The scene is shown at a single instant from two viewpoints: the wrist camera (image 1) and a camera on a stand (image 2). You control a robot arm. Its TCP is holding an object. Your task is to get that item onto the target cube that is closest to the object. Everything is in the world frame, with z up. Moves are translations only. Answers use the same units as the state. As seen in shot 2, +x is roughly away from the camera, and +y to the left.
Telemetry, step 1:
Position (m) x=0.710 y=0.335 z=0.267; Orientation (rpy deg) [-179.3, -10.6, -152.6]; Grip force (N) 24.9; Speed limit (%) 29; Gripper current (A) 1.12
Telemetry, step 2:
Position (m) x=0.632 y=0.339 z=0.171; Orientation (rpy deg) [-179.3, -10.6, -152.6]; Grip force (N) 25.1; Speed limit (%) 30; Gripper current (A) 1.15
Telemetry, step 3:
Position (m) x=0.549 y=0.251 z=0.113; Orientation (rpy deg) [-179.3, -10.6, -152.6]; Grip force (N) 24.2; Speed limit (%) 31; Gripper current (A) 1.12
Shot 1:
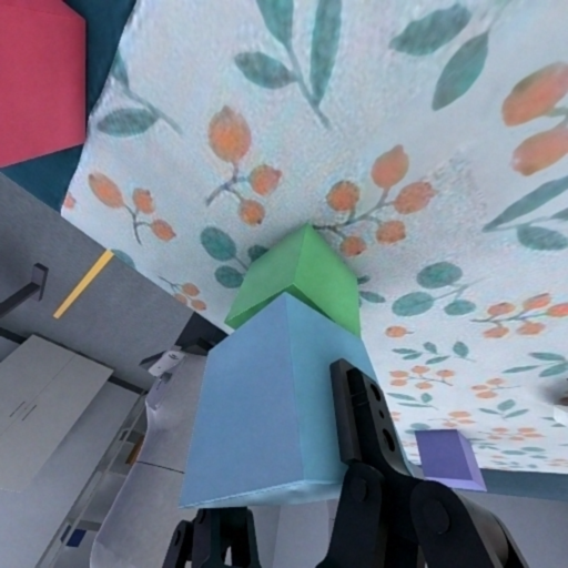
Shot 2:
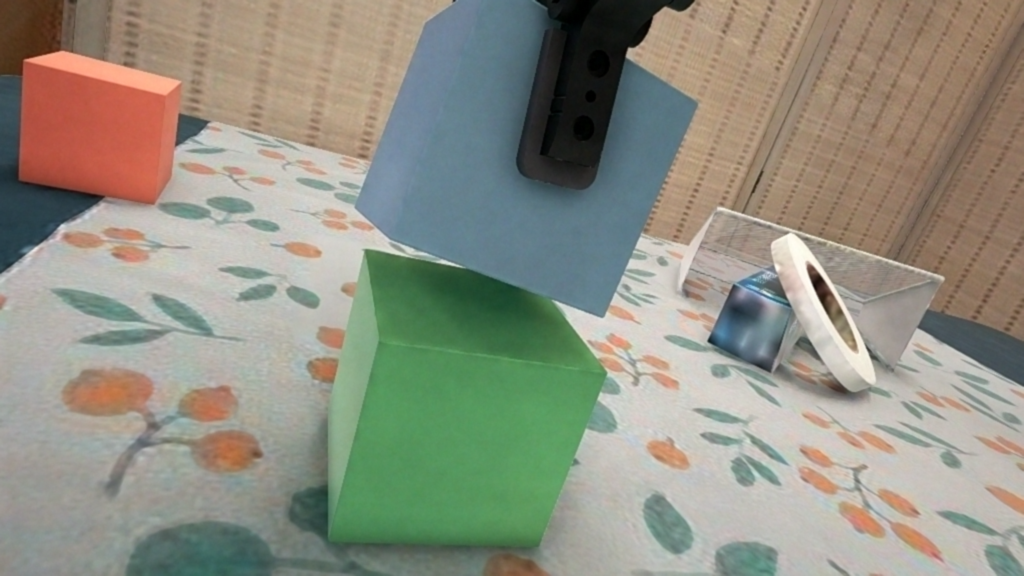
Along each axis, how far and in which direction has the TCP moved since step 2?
x=-0.083 y=-0.088 z=-0.058
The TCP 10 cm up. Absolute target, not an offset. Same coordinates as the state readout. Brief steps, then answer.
Now at x=0.549 y=0.251 z=0.113
Move by x=0.000 y=0.000 z=0.100
x: 0.549 + 0.000 = 0.549
y: 0.251 + 0.000 = 0.251
z: 0.113 + 0.100 = 0.213
Answer: x=0.549 y=0.251 z=0.213
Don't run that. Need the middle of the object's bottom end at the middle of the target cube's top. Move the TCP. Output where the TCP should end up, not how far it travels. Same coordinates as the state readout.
x=0.547 y=0.244 z=0.100
